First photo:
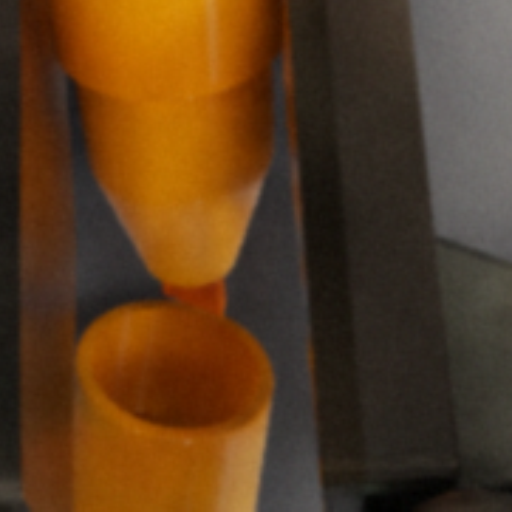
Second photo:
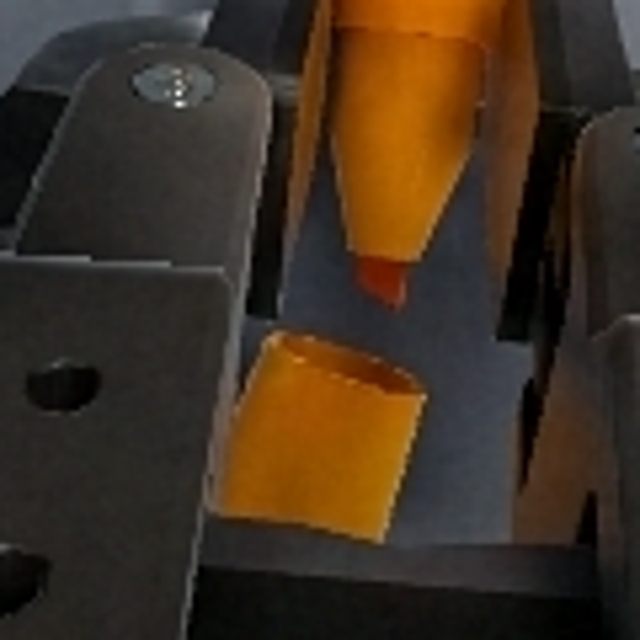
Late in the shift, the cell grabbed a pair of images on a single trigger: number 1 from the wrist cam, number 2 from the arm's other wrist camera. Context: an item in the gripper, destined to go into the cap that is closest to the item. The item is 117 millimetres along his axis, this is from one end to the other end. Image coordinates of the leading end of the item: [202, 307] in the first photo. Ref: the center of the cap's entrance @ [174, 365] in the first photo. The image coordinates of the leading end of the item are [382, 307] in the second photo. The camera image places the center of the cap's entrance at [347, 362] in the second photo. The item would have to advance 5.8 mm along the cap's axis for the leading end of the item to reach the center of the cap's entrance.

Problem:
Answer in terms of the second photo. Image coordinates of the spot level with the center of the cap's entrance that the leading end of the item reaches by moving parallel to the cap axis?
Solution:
[361, 366]
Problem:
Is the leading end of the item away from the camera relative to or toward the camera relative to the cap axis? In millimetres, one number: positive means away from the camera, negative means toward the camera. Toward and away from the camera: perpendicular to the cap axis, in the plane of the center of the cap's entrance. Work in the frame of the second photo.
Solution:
1
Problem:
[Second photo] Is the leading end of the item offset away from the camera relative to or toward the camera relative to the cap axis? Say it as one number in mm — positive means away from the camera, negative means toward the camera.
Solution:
1
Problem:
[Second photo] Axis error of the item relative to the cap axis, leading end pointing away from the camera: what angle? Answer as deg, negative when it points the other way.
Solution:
2
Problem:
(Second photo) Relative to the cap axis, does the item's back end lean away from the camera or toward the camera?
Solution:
Toward
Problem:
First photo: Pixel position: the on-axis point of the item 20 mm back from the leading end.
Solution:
[183, 102]
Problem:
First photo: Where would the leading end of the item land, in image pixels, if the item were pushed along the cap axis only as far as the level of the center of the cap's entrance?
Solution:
[192, 361]
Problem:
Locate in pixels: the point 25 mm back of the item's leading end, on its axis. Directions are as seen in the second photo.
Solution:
[419, 48]
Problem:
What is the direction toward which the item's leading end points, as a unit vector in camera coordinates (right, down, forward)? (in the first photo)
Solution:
[0.11, 0.84, 0.54]
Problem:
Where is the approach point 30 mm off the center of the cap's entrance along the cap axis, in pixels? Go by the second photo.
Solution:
[452, 63]
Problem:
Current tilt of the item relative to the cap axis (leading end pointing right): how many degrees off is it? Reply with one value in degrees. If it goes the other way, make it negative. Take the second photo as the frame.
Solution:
12
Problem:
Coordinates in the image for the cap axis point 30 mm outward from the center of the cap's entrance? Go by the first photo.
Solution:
[228, 55]
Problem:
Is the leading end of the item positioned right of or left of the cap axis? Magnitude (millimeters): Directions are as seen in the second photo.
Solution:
Right, 1 mm
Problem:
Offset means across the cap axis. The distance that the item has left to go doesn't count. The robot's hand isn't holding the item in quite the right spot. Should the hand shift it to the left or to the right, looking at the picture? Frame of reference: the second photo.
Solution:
It should shift it to the left.
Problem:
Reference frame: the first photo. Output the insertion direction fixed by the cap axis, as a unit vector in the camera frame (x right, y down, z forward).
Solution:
[-0.10, 0.84, 0.53]
